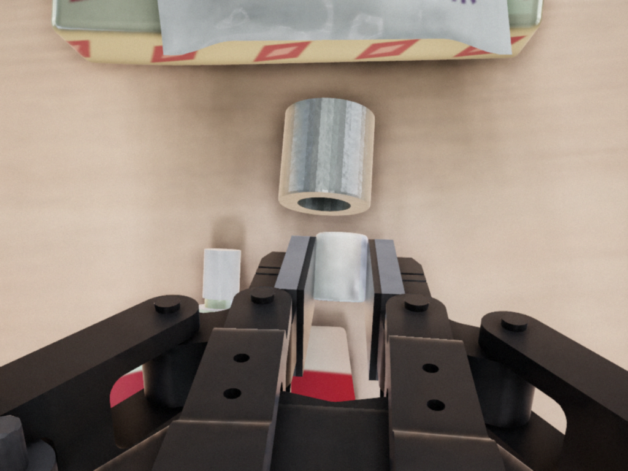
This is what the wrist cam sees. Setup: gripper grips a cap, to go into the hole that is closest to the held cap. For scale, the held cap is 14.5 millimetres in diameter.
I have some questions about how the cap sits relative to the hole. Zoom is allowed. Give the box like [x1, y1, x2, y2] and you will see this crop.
[250, 170, 410, 330]
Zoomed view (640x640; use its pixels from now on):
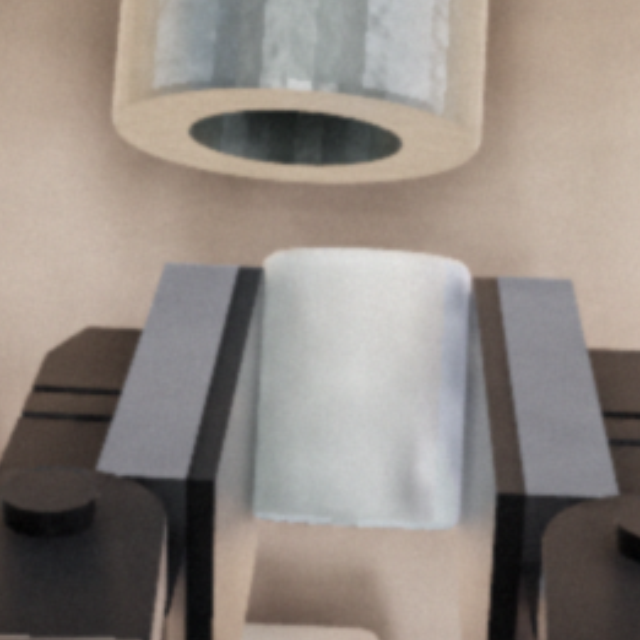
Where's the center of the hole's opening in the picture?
[295, 139]
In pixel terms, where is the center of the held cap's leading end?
[367, 257]
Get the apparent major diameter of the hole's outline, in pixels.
216
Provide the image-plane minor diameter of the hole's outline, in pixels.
55
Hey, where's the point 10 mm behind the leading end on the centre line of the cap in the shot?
[360, 400]
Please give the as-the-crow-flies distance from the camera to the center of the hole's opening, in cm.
16.7 cm
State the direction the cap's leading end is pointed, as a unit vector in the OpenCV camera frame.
[0.05, -0.99, 0.09]
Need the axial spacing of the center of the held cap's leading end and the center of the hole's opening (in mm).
9.1
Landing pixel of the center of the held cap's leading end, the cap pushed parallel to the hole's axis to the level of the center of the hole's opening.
[374, 133]
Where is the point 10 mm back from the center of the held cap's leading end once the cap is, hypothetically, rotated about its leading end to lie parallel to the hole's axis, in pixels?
[358, 398]
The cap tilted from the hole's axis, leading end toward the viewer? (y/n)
Yes
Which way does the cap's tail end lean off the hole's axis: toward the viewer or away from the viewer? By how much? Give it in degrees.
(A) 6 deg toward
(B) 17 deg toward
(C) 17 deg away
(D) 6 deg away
D
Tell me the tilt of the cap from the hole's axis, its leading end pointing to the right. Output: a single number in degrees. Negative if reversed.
-1
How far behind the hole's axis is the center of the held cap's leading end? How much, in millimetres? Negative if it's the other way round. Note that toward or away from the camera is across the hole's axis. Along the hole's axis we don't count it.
-3.0
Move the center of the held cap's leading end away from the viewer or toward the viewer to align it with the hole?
Away
